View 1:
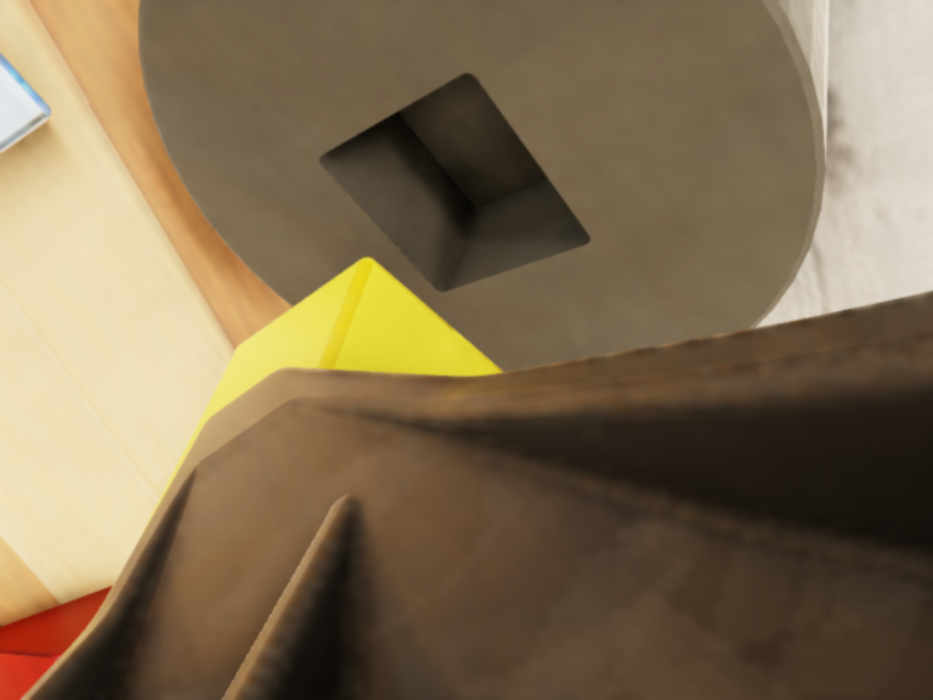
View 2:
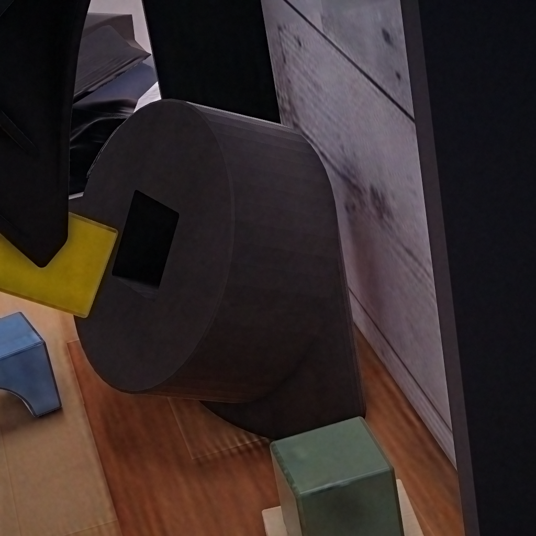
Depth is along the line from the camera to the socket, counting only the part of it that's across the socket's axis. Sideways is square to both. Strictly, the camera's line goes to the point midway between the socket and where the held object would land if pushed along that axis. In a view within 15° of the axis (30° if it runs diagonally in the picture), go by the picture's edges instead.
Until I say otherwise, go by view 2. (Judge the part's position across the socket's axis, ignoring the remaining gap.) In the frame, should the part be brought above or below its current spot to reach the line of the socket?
Above
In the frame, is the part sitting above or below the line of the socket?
Below
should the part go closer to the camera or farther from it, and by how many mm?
farther from the camera, 3.9 mm
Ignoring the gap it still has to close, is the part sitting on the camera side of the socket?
Yes
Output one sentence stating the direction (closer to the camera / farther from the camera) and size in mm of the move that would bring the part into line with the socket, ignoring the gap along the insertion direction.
Move it 3.9 mm farther from the camera.
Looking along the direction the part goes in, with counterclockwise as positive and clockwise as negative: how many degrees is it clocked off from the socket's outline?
6.1°
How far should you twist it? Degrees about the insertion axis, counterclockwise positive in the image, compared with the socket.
-6.1
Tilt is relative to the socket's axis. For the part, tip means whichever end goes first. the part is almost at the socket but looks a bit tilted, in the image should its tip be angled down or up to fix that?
its tip should be angled up.
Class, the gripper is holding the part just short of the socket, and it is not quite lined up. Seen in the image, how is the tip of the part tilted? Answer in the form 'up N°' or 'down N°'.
down 8.9°
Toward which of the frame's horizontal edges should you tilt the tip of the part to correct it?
Toward the top edge
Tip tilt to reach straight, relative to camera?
2.8° toward the camera.
